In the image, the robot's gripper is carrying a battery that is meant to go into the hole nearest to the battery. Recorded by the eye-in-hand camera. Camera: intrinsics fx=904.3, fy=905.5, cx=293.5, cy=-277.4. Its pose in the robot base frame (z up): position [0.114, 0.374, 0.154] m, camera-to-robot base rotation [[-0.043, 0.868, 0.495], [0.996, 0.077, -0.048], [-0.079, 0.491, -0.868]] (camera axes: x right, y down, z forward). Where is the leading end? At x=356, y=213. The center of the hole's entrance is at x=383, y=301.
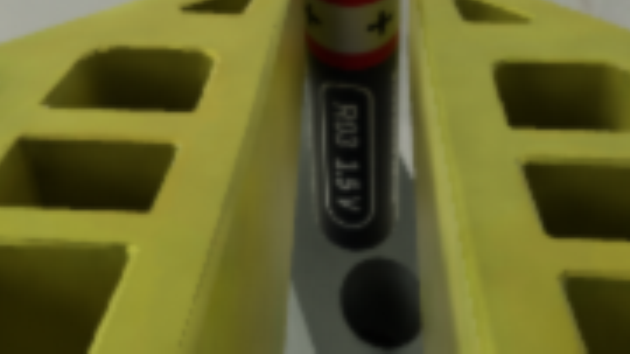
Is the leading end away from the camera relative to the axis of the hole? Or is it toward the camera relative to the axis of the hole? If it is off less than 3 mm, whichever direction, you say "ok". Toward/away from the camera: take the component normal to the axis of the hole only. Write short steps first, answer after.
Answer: Leading end at x=356, y=213, hole at x=383, y=301
Gap along the axis ≈ 15.3 mm
Pushed straight in, it lands at x=347, y=283
Its miss has a component of 8.7 px away from the camera
Scale that way ≈ 7.88 px/mm
Offset = 8.7 / 7.88 = 1.1 mm
Answer: ok
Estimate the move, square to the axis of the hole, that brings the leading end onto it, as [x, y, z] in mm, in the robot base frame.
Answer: [0.0, 4.8, 1.8]
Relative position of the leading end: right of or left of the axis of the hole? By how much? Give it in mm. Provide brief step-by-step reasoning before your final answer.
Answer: Leading end at x=356, y=213, hole at x=383, y=301
Gap along the axis ≈ 15.3 mm
Pushed straight in, it lands at x=347, y=283
Its miss has a component of 39.0 px left
Scale that way ≈ 7.85 px/mm
Offset = 39.0 / 7.85 = 5.0 mm
Answer: Left, 5.0 mm
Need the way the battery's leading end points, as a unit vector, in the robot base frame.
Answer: [1.00, 0.09, -0.01]
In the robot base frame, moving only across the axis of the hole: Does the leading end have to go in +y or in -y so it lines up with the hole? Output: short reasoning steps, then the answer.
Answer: Move right ≈ 5.0 mm, along [0.00, 0.99, 0.14]
Move away from the camera ≈ -1.1 mm, along [0.00, 0.14, -0.99]
y: 5.0 × 0.99 + -1.1 × 0.14 = 4.8 mm
Answer: +y
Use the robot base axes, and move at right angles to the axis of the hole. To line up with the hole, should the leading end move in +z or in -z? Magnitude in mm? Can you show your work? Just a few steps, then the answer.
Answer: Move right ≈ 5.0 mm, along [0.00, 0.99, 0.14]
Move away from the camera ≈ -1.1 mm, along [0.00, 0.14, -0.99]
z: 5.0 × 0.14 + -1.1 × -0.99 = 1.8 mm
Answer: +z, 1.8 mm
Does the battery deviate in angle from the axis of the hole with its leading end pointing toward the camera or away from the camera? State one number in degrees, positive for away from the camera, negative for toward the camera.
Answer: +1
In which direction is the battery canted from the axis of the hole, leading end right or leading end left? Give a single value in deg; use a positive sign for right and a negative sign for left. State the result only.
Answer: +5
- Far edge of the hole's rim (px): x=389, y=258
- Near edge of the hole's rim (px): x=377, y=348
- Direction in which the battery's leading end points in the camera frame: [0.05, 0.87, 0.50]
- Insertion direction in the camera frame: [-0.04, 0.87, 0.49]
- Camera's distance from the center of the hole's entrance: 13.9 cm
